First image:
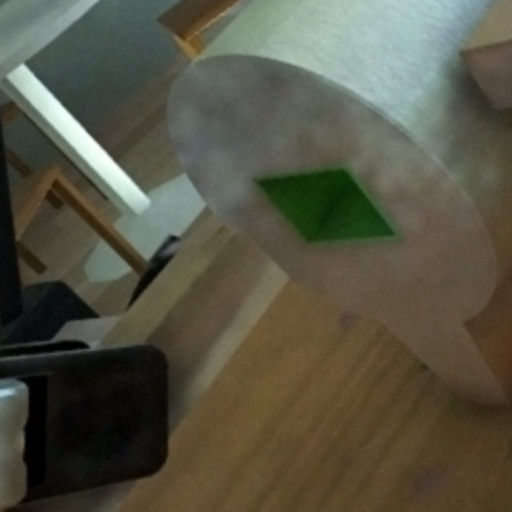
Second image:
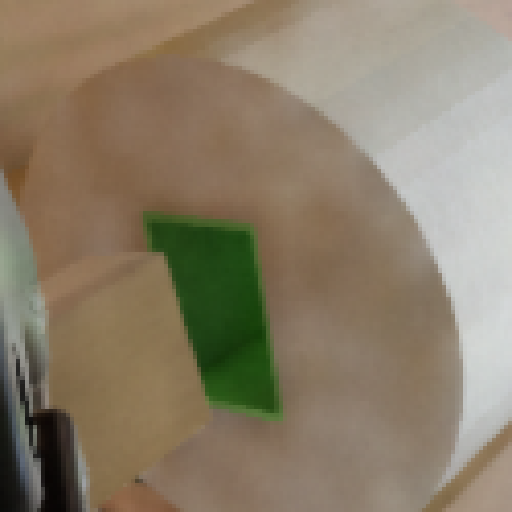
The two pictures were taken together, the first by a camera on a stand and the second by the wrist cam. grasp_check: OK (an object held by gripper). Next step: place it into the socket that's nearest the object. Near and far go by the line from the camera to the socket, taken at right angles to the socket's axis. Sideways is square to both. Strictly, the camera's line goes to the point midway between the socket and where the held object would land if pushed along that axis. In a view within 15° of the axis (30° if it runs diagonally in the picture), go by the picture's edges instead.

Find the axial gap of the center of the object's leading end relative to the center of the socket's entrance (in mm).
20.2 mm
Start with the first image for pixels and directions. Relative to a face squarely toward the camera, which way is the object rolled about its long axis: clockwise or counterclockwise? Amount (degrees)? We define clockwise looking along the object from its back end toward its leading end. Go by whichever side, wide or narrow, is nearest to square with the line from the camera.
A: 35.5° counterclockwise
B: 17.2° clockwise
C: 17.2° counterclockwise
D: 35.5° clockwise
B
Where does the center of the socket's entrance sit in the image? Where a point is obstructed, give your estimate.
(325, 207)
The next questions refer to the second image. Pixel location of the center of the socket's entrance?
(212, 315)
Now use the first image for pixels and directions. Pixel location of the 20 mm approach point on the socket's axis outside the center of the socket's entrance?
(272, 277)
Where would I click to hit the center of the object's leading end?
(235, 260)
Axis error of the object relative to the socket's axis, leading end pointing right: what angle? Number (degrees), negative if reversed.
0.2
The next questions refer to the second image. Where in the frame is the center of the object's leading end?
(150, 335)
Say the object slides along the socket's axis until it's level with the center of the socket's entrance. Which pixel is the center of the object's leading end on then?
(235, 279)
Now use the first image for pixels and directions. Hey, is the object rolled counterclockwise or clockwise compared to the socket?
counterclockwise
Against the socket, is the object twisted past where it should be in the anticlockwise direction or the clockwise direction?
anticlockwise
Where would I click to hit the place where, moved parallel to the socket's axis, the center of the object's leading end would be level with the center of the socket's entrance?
(290, 191)
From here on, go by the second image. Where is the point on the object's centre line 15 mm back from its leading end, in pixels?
(80, 382)
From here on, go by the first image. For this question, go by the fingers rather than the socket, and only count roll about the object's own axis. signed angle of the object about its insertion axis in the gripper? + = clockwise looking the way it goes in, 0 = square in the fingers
-8.3°
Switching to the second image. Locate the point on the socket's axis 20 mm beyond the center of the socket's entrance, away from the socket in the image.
(129, 372)
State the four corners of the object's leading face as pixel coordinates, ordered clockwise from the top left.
(87, 253), (165, 250), (215, 420), (136, 414)
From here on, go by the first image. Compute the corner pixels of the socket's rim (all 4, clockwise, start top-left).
(256, 181), (344, 168), (396, 235), (308, 241)
